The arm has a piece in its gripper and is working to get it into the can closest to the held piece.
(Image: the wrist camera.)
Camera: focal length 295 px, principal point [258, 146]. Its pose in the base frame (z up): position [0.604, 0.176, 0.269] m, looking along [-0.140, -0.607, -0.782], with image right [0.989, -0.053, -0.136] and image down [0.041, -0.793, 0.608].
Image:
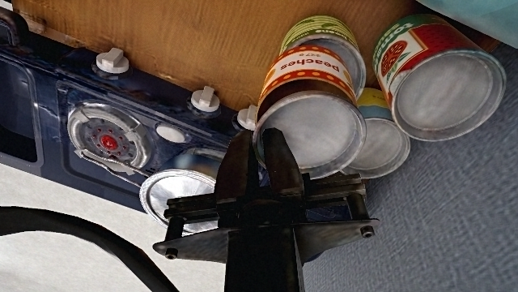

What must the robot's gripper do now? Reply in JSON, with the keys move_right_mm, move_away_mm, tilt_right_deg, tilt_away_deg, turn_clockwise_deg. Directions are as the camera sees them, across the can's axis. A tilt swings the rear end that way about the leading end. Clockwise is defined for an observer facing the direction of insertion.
{"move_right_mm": -0.6, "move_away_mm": -0.2, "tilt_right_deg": -9, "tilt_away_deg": -5, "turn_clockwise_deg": 0}
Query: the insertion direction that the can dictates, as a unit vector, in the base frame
[0.00, 0.00, -1.00]
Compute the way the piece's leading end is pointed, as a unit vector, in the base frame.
[-0.17, 0.07, -0.98]
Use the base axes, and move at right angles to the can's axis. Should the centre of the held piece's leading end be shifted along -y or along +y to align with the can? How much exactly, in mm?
0 mm
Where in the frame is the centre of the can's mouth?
[305, 124]
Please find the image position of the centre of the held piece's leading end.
[306, 132]
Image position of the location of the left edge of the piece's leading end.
[257, 137]
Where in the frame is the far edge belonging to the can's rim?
[305, 162]
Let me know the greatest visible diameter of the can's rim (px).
101 px
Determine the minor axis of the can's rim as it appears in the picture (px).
83 px
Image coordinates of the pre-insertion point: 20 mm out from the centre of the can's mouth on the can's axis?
[305, 143]
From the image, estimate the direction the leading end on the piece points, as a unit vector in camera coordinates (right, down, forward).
[-0.04, -0.66, 0.75]
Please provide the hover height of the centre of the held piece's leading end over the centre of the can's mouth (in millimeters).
9 mm
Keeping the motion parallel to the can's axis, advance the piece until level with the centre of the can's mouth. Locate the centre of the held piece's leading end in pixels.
[306, 124]
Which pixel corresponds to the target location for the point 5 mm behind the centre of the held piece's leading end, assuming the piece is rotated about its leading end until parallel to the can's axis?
[306, 137]
